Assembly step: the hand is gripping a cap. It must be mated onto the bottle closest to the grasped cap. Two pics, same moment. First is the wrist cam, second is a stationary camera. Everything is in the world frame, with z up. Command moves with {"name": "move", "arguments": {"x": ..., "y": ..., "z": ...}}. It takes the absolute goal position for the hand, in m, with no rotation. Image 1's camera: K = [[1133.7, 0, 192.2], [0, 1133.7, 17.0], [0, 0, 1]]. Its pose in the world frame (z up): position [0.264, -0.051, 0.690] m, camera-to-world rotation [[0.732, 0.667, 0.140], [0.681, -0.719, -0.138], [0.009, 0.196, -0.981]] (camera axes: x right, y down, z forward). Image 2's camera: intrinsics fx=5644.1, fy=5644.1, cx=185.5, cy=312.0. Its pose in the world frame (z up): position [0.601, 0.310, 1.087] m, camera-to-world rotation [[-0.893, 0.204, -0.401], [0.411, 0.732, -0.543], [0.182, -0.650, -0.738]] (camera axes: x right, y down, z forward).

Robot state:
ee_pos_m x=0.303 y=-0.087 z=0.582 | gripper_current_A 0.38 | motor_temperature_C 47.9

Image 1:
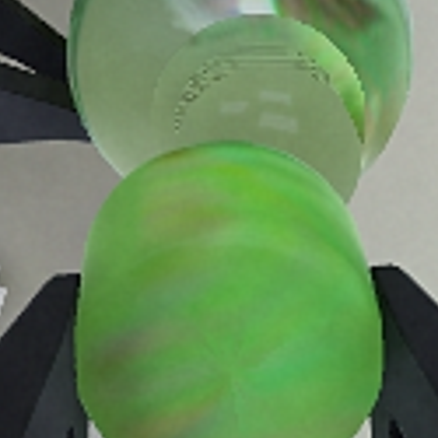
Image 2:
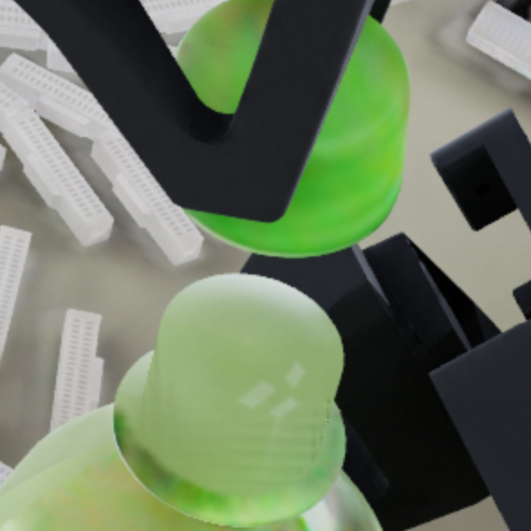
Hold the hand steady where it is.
{"name": "move", "arguments": {"x": 0.303, "y": -0.087, "z": 0.582}}
